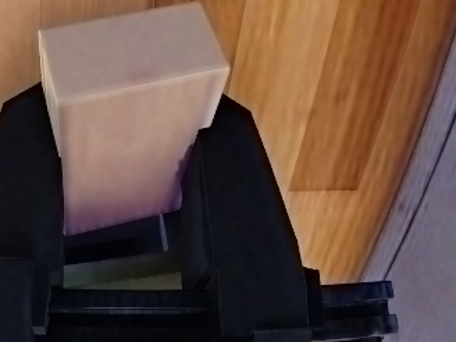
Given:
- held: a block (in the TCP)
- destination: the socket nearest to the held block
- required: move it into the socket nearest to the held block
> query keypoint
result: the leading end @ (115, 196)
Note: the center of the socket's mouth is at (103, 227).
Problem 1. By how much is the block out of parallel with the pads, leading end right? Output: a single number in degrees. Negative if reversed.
0
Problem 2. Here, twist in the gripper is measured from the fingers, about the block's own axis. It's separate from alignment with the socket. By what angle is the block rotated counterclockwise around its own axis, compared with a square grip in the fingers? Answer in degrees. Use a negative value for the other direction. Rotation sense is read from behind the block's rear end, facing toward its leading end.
+15
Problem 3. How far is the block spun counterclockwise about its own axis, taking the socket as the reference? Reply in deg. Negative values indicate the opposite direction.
+8
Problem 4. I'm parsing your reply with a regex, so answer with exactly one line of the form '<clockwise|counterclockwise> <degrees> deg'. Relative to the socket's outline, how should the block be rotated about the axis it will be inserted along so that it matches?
clockwise 8 deg
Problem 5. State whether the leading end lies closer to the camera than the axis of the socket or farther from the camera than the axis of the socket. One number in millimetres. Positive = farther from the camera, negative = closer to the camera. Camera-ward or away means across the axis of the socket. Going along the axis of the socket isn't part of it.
+4.5
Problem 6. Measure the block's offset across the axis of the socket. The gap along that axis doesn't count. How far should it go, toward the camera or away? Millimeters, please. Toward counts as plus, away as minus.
+4.5 mm
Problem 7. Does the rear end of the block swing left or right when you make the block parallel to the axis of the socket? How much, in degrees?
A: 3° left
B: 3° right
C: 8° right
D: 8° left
D
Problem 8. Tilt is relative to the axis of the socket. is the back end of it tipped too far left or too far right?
right
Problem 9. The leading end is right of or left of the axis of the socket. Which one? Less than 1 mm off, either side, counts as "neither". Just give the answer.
right
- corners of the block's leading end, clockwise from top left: (50, 181), (162, 156), (180, 210), (64, 238)
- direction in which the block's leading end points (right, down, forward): [-0.05, 0.54, 0.84]
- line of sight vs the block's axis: 24°
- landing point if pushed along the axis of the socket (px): (117, 207)
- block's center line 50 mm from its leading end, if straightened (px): (90, 84)
